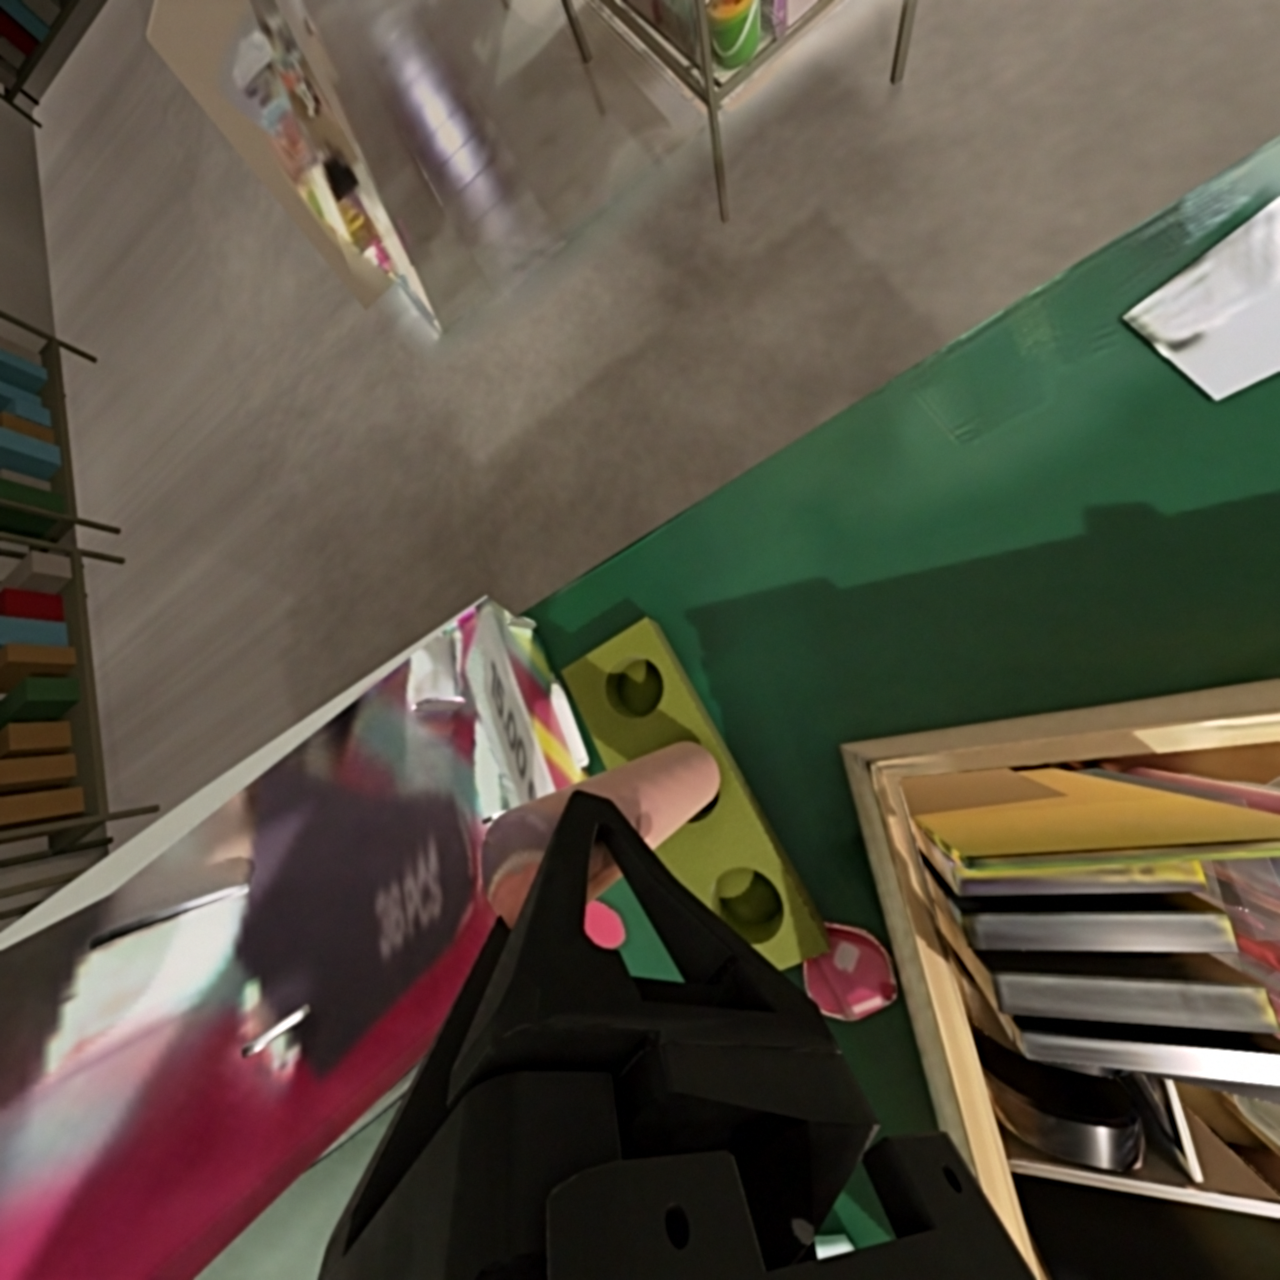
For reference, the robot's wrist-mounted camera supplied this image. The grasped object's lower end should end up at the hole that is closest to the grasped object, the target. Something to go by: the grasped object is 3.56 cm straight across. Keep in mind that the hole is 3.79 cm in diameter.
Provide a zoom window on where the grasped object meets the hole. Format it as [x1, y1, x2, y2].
[570, 650, 770, 850]
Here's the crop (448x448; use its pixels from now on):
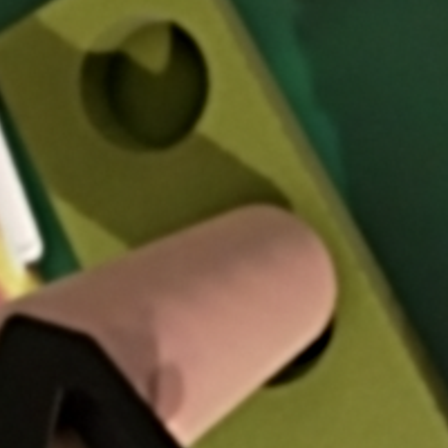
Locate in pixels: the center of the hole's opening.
[259, 309]
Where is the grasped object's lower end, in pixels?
[267, 277]
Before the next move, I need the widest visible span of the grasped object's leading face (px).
152 px
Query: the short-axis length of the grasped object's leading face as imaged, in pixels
129 px
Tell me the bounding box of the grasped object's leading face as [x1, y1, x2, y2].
[203, 204, 336, 351]
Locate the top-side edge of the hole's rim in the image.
[258, 232]
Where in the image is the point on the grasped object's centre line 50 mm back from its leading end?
[174, 332]
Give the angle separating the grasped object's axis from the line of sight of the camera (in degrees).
26°
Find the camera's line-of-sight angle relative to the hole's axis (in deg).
17°
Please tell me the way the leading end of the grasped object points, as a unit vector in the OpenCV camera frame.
[0.48, 0.06, 0.88]
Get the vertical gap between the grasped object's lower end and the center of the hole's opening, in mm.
8 mm
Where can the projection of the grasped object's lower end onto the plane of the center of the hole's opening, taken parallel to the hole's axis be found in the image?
[273, 271]
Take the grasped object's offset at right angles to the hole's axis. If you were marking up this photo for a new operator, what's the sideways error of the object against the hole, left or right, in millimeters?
Right, 4 mm
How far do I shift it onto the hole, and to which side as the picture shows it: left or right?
4 mm to the left
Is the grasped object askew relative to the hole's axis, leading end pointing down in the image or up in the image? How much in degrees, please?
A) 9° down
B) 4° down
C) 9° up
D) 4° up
D
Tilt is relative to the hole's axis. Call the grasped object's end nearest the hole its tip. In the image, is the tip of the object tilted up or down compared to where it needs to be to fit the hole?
up
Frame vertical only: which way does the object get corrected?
Toward the bottom
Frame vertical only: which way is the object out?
Toward the top
